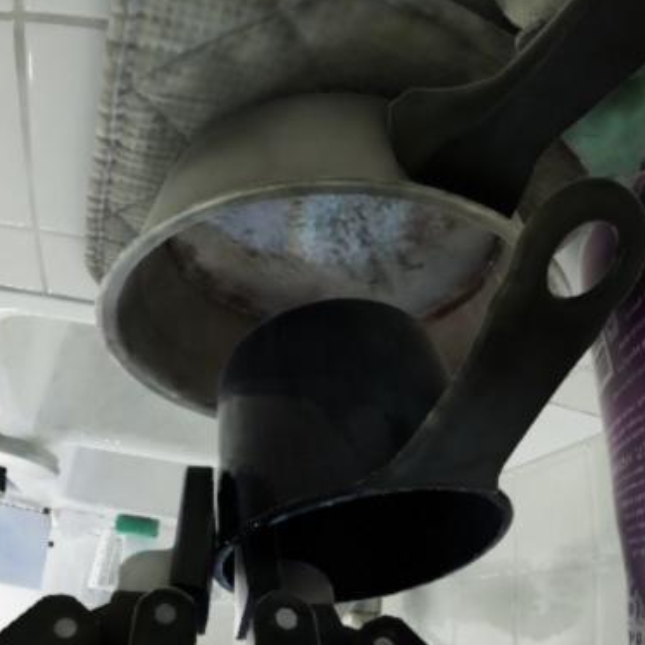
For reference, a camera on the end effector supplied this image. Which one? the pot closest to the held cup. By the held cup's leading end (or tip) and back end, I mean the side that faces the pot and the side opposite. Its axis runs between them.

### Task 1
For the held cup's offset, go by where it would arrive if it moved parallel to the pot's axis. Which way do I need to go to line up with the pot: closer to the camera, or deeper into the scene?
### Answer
Deeper into the scene.

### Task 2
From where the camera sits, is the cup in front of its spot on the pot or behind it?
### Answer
in front

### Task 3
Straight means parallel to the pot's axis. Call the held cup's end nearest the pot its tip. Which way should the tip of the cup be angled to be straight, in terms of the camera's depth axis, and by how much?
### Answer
Toward the camera, 16.1°

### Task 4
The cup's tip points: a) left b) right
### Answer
a

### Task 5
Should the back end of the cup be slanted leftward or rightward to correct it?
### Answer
It should be slanted leftward.

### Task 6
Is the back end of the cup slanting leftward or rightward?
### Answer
It slants rightward.

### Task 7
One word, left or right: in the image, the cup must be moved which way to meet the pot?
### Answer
right

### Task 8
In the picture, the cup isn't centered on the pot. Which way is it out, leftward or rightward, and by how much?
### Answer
Leftward, 3 mm

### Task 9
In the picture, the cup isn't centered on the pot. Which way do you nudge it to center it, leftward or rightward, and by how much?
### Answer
Rightward, 3 mm
